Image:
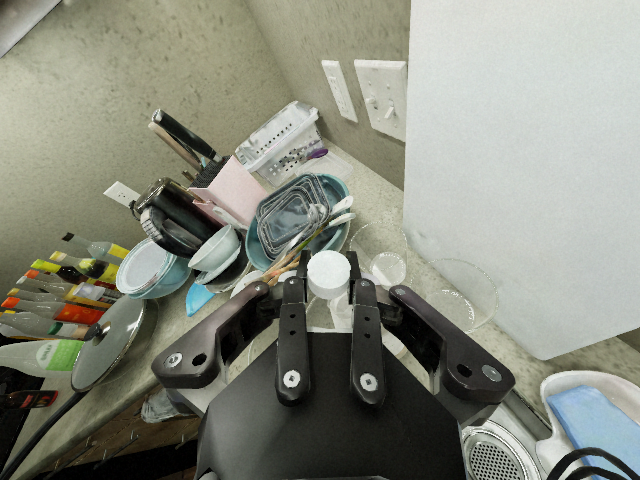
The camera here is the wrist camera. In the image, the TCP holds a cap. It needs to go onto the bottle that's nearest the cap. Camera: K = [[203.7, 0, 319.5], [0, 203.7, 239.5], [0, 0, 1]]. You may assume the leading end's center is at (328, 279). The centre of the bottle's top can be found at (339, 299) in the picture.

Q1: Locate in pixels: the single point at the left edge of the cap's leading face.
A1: (307, 279)
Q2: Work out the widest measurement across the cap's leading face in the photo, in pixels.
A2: 41 px
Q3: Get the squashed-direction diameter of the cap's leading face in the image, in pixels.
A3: 37 px
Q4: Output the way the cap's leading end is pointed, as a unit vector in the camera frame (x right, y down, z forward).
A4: [0.00, 0.61, 0.79]
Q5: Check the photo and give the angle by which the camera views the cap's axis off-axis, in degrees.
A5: 27°
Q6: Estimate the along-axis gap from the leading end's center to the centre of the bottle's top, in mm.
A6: 38.2 mm
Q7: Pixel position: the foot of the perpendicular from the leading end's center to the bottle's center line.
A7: (320, 284)
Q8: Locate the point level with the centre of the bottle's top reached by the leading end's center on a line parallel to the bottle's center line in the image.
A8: (346, 295)
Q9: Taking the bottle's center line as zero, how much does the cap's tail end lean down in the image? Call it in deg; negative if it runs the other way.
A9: -3
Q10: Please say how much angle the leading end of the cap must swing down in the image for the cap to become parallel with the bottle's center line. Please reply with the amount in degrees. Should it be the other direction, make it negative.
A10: -3
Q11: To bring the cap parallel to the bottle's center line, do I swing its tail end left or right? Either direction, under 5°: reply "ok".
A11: left
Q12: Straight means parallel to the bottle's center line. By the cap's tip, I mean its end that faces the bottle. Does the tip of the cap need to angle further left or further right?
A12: Further right
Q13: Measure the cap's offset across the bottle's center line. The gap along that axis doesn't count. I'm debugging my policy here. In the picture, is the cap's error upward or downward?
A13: Upward
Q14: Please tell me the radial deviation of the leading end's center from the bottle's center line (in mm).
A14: 6.9 mm
